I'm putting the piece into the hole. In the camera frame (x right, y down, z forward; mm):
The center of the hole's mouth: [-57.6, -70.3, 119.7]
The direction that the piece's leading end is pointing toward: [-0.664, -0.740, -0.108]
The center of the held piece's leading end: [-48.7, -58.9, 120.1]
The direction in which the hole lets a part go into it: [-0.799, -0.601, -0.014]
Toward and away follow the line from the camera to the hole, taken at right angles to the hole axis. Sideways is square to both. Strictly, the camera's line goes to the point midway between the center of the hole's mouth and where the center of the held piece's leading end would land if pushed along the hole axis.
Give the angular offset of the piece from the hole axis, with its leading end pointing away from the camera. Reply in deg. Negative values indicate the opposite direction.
-3.6
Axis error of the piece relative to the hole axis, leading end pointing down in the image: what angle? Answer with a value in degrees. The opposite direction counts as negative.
-11.8
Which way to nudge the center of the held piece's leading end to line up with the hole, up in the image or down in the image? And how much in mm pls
up, 3.8 mm
